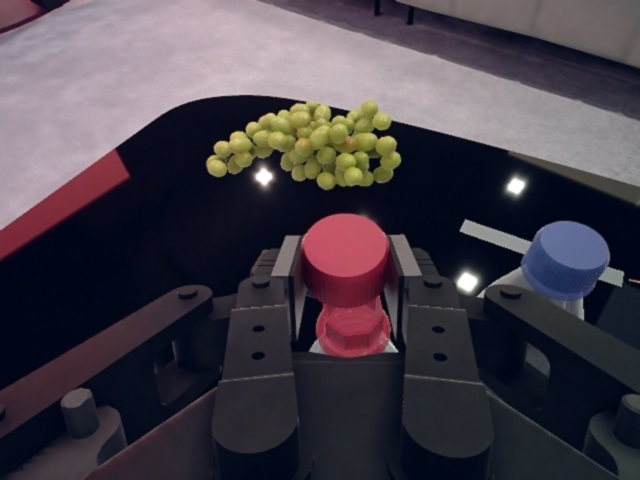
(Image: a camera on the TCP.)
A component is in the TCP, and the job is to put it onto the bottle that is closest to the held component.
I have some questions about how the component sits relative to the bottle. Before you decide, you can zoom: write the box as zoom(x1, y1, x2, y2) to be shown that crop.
zoom(250, 200, 420, 370)
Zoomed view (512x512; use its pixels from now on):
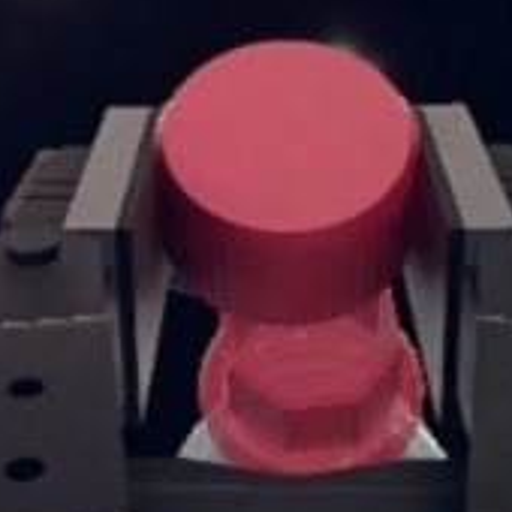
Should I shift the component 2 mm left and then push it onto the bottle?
No. That move goes the wrong way. Shift the component 2 mm right. Then slide it straight on.
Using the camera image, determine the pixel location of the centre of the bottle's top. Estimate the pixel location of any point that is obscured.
[309, 327]
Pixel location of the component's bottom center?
[286, 216]
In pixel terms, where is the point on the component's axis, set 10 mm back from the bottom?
[286, 164]
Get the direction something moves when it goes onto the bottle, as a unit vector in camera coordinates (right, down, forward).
[0.07, 0.64, 0.77]
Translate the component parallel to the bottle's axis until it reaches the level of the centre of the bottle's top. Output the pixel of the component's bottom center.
[290, 324]
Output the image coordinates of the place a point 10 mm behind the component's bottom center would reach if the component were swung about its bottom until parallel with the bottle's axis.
[284, 165]
